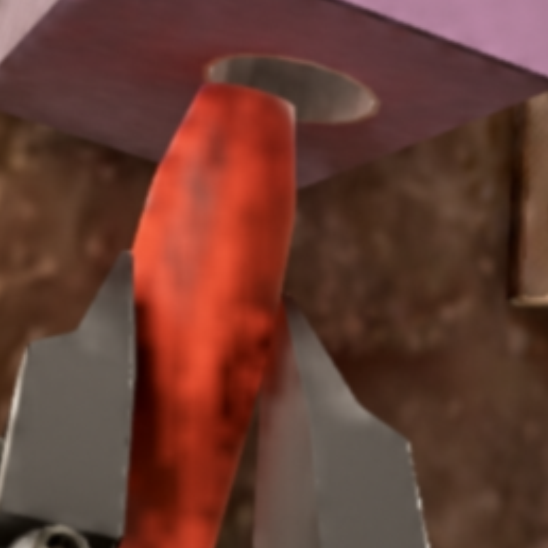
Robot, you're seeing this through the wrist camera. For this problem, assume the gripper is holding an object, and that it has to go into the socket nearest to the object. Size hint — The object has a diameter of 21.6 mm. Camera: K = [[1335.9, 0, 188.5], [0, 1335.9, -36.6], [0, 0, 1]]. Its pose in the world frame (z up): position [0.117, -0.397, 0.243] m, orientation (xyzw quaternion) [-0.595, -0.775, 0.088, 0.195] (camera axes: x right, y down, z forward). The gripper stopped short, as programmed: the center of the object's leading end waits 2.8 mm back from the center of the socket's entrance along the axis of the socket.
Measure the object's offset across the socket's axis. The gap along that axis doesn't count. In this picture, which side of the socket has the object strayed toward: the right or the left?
It has strayed toward the left.

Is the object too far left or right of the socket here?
left

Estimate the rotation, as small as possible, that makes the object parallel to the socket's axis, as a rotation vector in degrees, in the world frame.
[0, -7, 0]

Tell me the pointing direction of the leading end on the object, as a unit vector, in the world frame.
[-0.99, 0.00, 0.12]

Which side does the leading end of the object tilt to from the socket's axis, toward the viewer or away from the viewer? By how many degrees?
Toward, 6.5 deg

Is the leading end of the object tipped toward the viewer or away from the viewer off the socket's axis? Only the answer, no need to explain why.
Toward

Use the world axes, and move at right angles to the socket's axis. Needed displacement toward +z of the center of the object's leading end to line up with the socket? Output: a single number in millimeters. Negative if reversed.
0.2

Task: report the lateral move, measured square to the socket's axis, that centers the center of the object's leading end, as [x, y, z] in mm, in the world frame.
[0.0, 5.9, 0.2]

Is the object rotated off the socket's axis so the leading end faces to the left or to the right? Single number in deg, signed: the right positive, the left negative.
1.2

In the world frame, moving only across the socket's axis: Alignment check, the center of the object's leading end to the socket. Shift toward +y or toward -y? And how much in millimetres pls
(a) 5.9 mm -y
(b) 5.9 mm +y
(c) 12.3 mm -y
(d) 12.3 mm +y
b

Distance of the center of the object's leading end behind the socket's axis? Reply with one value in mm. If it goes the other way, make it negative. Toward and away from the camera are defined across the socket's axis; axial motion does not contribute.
-0.9

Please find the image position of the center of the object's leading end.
[247, 98]

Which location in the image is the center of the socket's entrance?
[290, 90]

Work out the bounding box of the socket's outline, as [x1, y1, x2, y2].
[209, 56, 372, 121]

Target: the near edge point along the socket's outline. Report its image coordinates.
[297, 61]

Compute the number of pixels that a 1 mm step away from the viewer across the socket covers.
2.3

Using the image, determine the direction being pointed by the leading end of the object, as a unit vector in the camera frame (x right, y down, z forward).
[0.24, -0.92, 0.30]

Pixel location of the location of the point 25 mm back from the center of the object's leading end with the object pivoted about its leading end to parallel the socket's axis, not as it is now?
[211, 266]

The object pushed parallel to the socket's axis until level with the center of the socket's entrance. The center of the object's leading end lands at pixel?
[251, 80]
